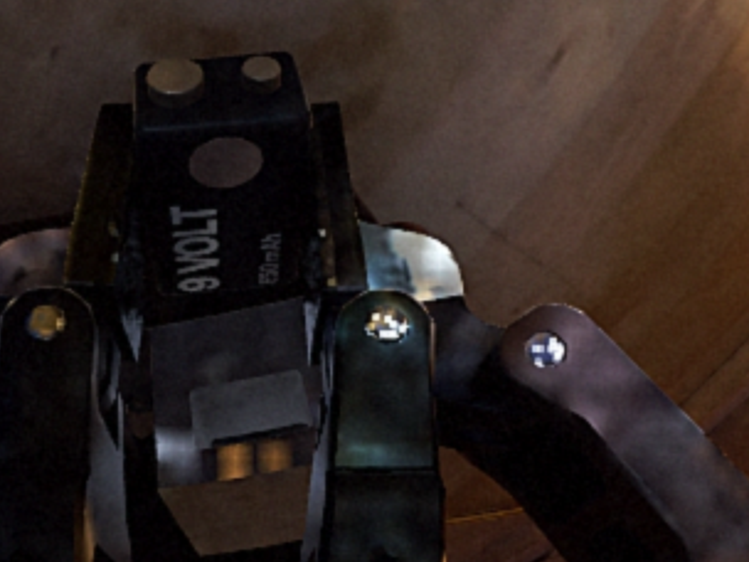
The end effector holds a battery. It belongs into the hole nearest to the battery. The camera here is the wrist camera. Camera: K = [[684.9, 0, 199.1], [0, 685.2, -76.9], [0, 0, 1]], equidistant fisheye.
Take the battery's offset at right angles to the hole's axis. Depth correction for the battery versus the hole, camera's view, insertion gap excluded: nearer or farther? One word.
nearer
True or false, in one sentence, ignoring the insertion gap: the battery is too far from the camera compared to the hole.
True, it is too far from the camera.
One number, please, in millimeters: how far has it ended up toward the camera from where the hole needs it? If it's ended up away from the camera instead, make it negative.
-6 mm
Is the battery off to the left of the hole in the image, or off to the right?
It's off to the right.
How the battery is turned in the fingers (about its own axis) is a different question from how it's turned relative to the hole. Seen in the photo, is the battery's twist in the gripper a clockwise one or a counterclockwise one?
It's a counterclockwise twist.
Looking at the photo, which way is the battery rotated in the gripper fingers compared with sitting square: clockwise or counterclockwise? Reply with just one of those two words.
counterclockwise
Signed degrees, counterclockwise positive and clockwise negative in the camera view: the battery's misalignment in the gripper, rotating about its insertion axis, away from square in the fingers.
7.0°
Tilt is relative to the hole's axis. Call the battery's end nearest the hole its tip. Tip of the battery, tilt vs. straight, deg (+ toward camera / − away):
-9.2°
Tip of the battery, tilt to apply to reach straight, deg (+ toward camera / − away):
9.2°
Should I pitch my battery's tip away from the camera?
No.
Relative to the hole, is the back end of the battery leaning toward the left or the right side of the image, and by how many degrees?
Toward the right side, 6.5 degrees
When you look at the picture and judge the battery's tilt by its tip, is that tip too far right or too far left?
The tip is too far left.
